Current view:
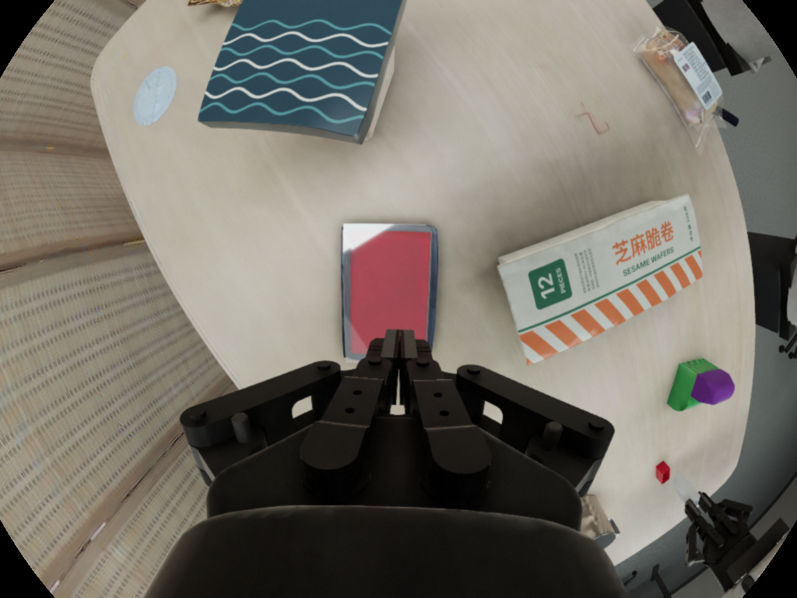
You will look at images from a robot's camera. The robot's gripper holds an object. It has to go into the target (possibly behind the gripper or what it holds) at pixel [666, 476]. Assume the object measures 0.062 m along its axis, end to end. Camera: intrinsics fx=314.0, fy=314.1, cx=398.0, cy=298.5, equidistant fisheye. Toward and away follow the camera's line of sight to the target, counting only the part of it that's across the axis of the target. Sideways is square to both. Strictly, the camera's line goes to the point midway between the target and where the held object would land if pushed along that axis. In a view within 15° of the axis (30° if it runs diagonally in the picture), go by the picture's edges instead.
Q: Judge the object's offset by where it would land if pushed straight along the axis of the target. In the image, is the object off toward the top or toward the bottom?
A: Top
